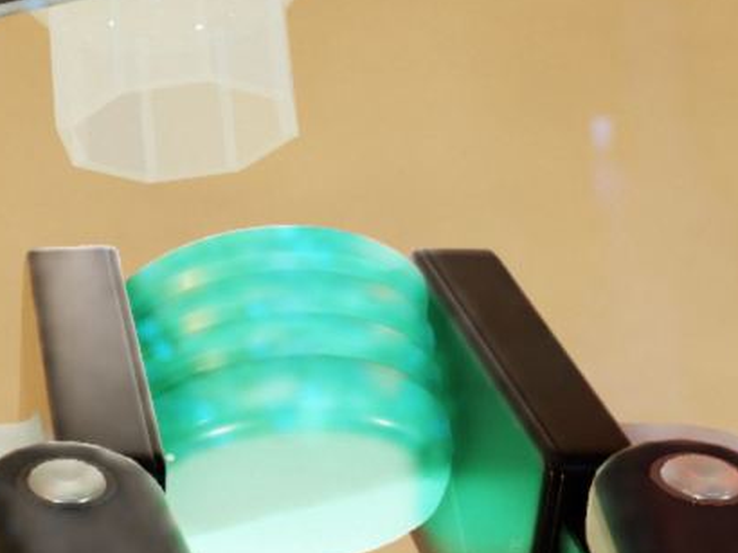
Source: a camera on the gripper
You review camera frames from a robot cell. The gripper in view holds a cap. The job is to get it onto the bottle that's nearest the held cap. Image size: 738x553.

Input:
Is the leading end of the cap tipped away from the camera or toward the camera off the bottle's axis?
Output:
away
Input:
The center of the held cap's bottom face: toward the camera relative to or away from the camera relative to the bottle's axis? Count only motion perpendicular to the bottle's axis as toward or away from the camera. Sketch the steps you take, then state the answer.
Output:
Leading end at [263, 312], bottle at [178, 130]
Gap along the axis ≈ 17.3 mm
Pushed straight on, it lands at [244, 114]
Its miss has a component of 9.1 px toward the camera
Scale that way ≈ 5.3 px/mm
Offset = 9.1 / 5.3 = 1.7 mm
Final answer: toward
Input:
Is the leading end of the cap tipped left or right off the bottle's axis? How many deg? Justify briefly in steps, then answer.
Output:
Leading end at [263, 312]
10 mm back along its center line: [277, 422]
If it were straight, that would be at [275, 433]
The difference has a component of 1.9 px right
At about 13.14 px/mm, that's 1.9 / 13.14 = 0.1 mm
Its tail end leans asin(0.1 / 10) = 1° that way, so its leading end points left
Final answer: left, 1°
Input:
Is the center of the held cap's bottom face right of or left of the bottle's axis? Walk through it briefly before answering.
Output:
Leading end at [263, 312], bottle at [178, 130]
Gap along the axis ≈ 17.3 mm
Pushed straight on, it lands at [244, 114]
Its miss has a component of 66.9 px right
Scale that way ≈ 12.24 px/mm
Offset = 66.9 / 12.24 = 5.5 mm
Final answer: right
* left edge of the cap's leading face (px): [100, 329]
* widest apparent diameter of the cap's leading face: 332 px
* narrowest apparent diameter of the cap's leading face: 173 px
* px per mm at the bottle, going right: 12.1
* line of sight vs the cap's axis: 58°
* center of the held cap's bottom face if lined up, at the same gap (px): [195, 326]
